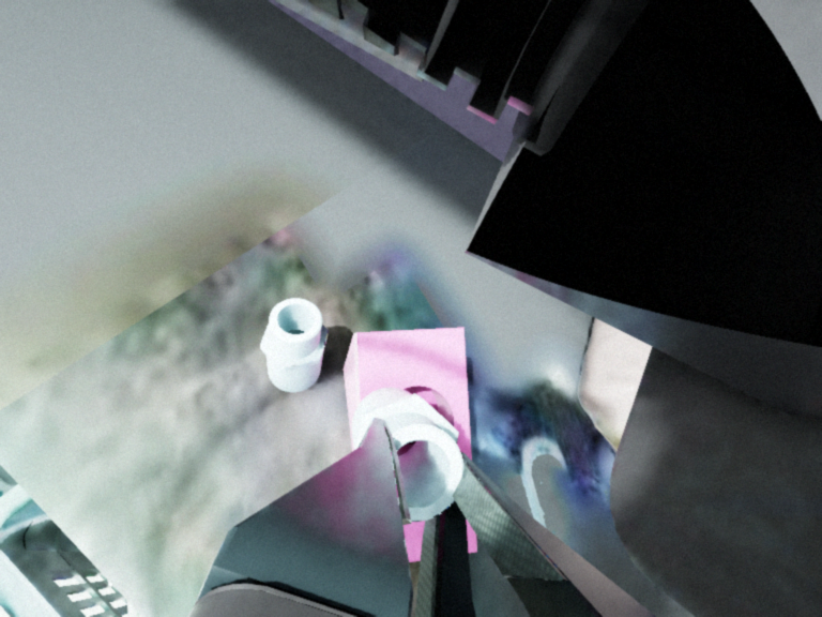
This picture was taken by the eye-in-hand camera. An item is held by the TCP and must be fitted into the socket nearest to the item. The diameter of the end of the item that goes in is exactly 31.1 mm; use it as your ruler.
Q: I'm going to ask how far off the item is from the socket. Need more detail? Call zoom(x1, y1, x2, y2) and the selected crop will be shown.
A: zoom(320, 300, 550, 530)
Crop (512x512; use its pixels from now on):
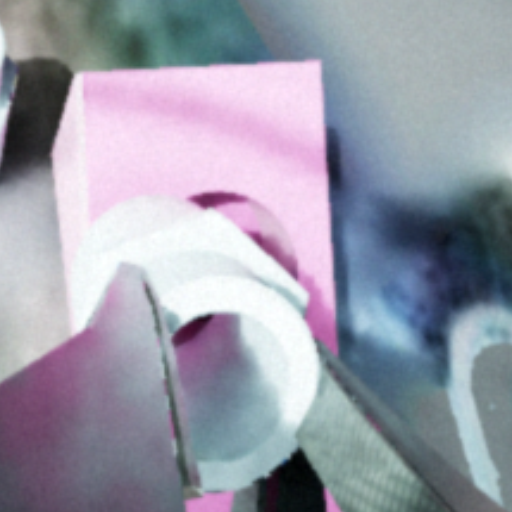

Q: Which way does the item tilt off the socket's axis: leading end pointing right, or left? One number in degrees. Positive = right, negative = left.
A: 0

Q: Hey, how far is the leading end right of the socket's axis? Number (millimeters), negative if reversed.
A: -12.0
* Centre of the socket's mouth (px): x=216, y=276
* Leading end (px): x=155, y=278
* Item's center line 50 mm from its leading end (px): x=204, y=358
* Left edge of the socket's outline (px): x=132, y=279
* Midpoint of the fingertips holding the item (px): x=201, y=341
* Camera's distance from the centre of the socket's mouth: 17.5 cm
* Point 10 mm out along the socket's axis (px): x=227, y=288
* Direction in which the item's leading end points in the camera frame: [-0.18, 0.08, 0.98]
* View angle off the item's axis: 14 degrees
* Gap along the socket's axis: 1.7 mm
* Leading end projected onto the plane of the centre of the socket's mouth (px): x=154, y=276
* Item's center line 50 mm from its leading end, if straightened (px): x=201, y=361
